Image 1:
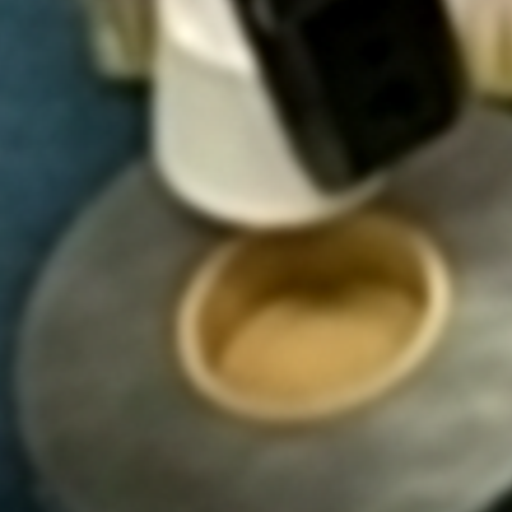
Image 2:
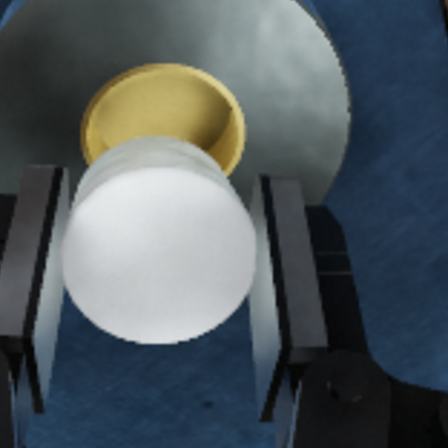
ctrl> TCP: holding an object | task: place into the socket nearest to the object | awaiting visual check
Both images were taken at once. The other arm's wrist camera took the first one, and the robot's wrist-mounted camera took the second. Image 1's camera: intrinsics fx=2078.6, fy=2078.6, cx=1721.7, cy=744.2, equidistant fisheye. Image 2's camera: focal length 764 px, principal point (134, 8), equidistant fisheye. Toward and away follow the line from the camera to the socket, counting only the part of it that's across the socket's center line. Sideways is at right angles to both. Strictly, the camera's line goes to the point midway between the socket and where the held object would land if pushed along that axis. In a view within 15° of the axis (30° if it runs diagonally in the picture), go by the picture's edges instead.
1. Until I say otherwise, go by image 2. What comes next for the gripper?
Swing the object's rear end 2 degrees to the left and 15 degrees away from the viewer, pivoting on its leading end. Shift the object 2.5 mm to the right. Then push it straight in.
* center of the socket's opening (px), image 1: (311, 306)
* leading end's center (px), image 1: (273, 146)
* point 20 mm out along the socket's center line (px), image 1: (289, 199)
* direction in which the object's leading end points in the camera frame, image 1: [-0.52, 0.60, 0.61]
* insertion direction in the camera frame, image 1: [-0.36, 0.50, 0.79]
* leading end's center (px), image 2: (153, 210)
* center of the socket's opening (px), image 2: (163, 138)
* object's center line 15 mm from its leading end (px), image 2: (157, 241)
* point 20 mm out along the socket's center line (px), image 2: (165, 189)
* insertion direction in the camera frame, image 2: [0.01, -0.37, 0.93]
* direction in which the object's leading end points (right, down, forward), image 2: [-0.02, -0.13, 0.99]
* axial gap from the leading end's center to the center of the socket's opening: 27.1 mm
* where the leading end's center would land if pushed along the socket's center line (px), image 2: (151, 137)
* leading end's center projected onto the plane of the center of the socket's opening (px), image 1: (304, 295)
